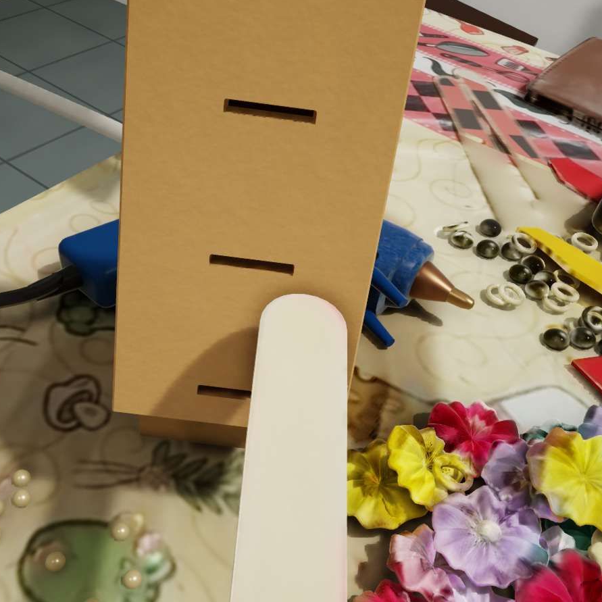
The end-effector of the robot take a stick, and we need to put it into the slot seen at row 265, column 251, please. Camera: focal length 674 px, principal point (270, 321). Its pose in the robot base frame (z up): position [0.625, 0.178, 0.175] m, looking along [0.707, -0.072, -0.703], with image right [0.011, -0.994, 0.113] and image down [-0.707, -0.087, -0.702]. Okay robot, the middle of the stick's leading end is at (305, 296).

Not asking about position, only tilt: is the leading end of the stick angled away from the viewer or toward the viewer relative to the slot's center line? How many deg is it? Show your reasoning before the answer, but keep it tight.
If it were straight, the stick would be seen about 21° from end-on
It's seen about 47° from end-on
Its back end leans 47 - 21 = 26° away from the viewer, so its leading end points toward the viewer
Answer: 26° toward
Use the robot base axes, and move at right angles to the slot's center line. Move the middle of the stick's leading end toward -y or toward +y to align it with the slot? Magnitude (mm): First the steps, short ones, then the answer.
Move to the right ≈ -9.6 mm, along [-0.02, -1.00, 0.09]
Move away from the viewer ≈ -3.3 mm, along [-0.37, -0.08, -0.93]
y: -9.6 × -1.0 + -3.3 × -0.08 = 9.9 mm
Answer: 9.9 mm +y
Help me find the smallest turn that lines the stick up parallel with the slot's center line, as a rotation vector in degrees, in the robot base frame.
[1, 26, 0]
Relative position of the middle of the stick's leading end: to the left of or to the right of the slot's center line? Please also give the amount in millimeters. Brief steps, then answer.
Leading end at (305, 296), slot at (251, 265)
Gap along the axis ≈ 6.0 mm
Pushed straight in, it lands at (304, 284)
Its miss has a component of 53.3 px to the right
Scale that way ≈ 5.57 px/mm
Offset = 53.3 / 5.57 = 9.6 mm
Answer: 9.6 mm right
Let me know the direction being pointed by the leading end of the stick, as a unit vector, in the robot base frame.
[1.00, -0.06, 0.08]
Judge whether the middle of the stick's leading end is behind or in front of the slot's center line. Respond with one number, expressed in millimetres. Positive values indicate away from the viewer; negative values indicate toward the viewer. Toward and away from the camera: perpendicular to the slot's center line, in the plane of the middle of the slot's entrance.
3.3
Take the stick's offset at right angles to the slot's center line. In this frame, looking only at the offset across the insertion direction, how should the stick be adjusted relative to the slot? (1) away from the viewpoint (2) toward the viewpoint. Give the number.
2
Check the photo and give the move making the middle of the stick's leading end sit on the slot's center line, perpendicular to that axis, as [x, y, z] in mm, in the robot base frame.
[1.4, 9.8, 2.2]
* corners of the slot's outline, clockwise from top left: (209, 253), (294, 264), (293, 276), (208, 265)
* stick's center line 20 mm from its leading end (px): (299, 392)
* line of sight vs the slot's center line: 19°
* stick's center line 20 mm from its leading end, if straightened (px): (308, 346)
